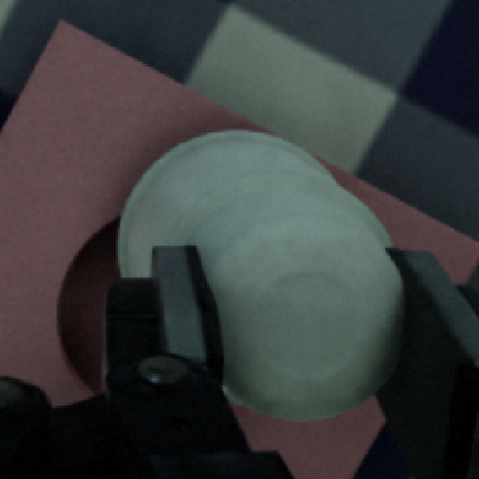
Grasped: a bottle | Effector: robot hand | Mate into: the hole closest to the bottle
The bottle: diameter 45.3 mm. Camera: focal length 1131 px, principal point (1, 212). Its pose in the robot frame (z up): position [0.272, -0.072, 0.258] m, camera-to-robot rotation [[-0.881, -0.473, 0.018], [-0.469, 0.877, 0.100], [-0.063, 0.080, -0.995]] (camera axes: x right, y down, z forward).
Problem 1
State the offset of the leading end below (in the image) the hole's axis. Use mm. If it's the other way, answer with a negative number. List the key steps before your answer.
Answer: Leading end at (233, 246), hole at (174, 320)
Gap along the axis ≈ 3.4 mm
Pushed straight in, it lands at (231, 244)
Its miss has a component of 76.3 px up in the image
Scale that way ≈ 4.99 px/mm
Offset = 76.3 / 4.99 = 15.3 mm
Answer: -15.3
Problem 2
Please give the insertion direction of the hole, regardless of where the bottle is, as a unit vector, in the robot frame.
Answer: [0.00, 0.00, -1.00]
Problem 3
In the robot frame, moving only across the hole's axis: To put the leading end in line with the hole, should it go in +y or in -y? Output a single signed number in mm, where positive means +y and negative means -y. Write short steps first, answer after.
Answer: Move right ≈ -11.0 mm, along [-0.88, -0.47, 0.00]
Move down in the image ≈ 15.3 mm, along [-0.47, 0.88, 0.00]
y: -11.0 × -0.47 + 15.3 × 0.88 = 18.6 mm
Answer: 18.6
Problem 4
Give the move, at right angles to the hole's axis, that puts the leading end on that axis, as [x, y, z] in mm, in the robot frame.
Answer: [2.5, 18.7, 0.0]
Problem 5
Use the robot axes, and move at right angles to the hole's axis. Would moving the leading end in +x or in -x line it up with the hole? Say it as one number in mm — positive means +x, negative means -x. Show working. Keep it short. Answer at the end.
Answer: Move right ≈ -11.0 mm, along [-0.88, -0.47, 0.00]
Move down in the image ≈ 15.3 mm, along [-0.47, 0.88, 0.00]
x: -11.0 × -0.88 + 15.3 × -0.47 = 2.5 mm
Answer: 2.5
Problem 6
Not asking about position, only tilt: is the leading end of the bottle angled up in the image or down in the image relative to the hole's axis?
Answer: Up
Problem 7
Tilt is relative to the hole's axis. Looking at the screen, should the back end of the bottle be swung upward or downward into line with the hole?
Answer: upward
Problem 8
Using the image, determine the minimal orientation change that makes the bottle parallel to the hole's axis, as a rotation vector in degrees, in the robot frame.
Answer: [2, 1, 0]
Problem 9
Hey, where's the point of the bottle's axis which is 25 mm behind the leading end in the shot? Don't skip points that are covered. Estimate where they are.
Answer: (253, 267)
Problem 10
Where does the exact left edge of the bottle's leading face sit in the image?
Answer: (117, 245)
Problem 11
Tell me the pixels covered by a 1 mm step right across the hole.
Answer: 5.0
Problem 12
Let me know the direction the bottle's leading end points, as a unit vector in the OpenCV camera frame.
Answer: [0.07, -0.12, 0.99]
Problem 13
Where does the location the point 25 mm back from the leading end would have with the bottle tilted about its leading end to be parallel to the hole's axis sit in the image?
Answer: (254, 262)
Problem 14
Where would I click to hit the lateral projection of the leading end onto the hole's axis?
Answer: (176, 323)
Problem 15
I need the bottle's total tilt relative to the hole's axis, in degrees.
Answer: 2
